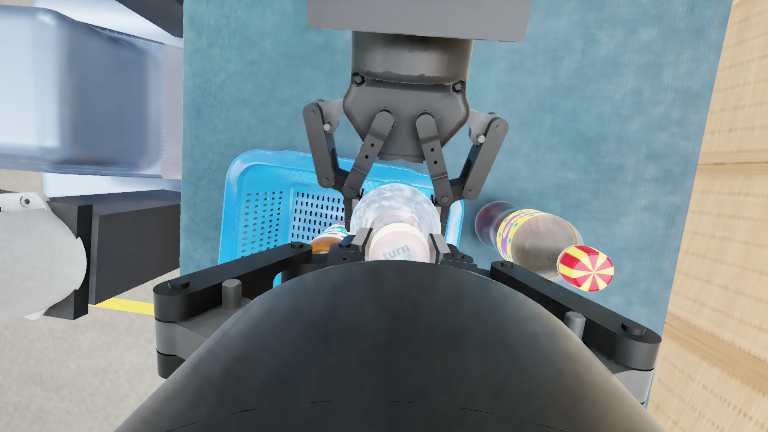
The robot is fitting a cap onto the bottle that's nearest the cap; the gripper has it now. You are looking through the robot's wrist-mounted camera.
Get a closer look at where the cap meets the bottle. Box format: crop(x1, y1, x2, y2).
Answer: crop(340, 200, 450, 310)
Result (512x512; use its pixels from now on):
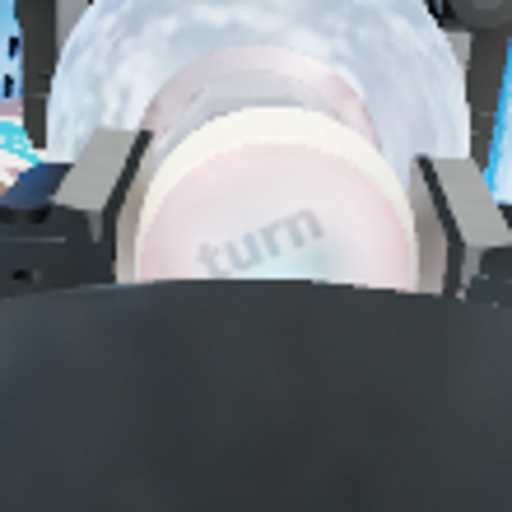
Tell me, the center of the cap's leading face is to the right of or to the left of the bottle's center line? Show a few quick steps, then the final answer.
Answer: Leading end at (275, 242), bottle at (255, 198)
Gap along the axis ≈ 5.2 mm
Pushed straight on, it lands at (274, 232)
Its miss has a component of 19.4 px right
Scale that way ≈ 8.63 px/mm
Offset = 19.4 / 8.63 = 2.2 mm
Answer: Right
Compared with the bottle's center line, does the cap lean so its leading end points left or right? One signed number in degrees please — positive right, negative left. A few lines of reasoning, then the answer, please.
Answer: Leading end at (275, 242)
10 mm back along its center line: (275, 262)
If it were straight, that would be at (276, 264)
The difference has a component of 1.1 px left
At about 9.39 px/mm, that's 1.1 / 9.39 = 0.1 mm
Its tail end leans asin(0.1 / 10) = 1° that way, so its leading end points right
Answer: 1
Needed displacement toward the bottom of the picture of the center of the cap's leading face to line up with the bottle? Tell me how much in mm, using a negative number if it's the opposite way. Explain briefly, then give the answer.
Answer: Leading end at (275, 242), bottle at (255, 198)
Gap along the axis ≈ 5.2 mm
Pushed straight on, it lands at (274, 232)
Its miss has a component of 33.4 px toward the bottom of the picture
Scale that way ≈ 8.45 px/mm
Offset = 33.4 / 8.45 = 4.0 mm
Answer: -4.0
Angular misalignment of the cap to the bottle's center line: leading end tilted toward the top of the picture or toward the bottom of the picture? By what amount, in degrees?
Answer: Down, 1°
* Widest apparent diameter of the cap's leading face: 276 px
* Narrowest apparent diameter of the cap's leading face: 268 px
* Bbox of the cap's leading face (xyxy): [138, 106, 413, 376]
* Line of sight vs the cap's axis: 12°
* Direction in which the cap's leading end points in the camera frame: [0.05, -0.11, 0.99]
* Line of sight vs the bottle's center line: 12°
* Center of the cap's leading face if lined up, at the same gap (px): (255, 208)
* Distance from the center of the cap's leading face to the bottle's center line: 4.5 mm
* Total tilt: 1°
